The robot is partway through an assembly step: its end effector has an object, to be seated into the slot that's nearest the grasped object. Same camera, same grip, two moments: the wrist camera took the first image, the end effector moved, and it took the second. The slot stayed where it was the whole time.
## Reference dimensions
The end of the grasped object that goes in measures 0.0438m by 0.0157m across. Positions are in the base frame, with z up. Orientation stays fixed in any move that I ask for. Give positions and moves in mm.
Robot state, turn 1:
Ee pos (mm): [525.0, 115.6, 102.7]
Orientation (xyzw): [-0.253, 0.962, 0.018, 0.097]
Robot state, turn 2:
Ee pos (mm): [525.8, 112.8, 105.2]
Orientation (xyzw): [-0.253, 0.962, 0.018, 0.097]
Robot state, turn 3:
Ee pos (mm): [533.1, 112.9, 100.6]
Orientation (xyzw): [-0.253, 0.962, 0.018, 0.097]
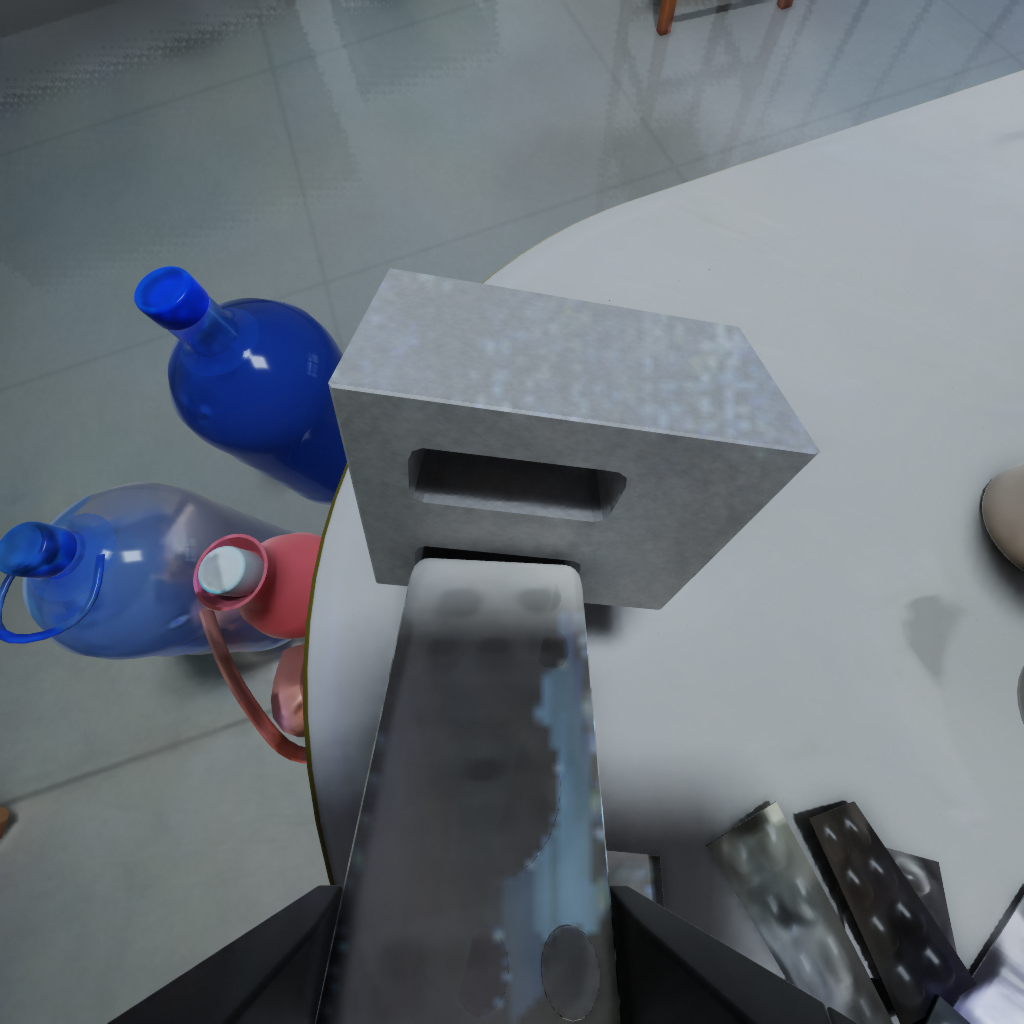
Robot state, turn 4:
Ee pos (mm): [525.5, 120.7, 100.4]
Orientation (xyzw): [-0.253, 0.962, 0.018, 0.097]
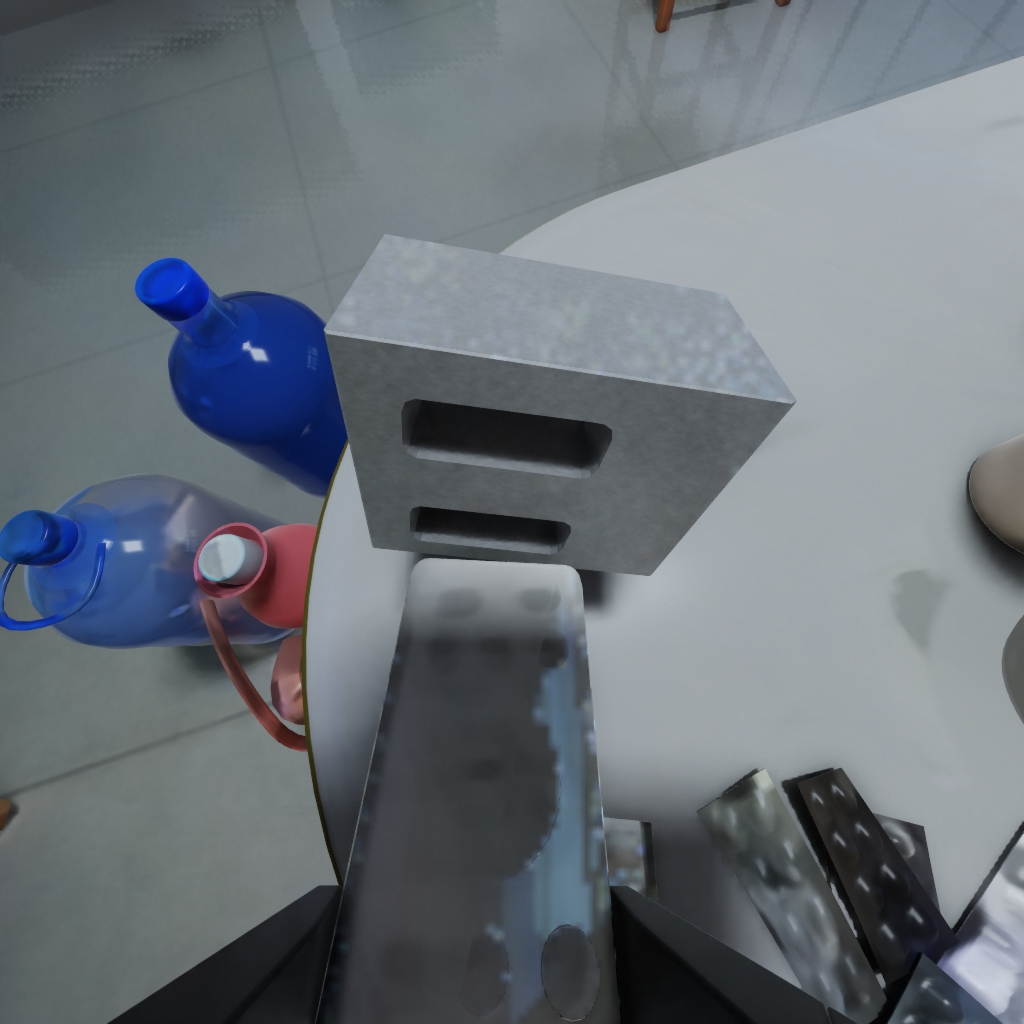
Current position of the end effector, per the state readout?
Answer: [525.5, 120.7, 100.4]
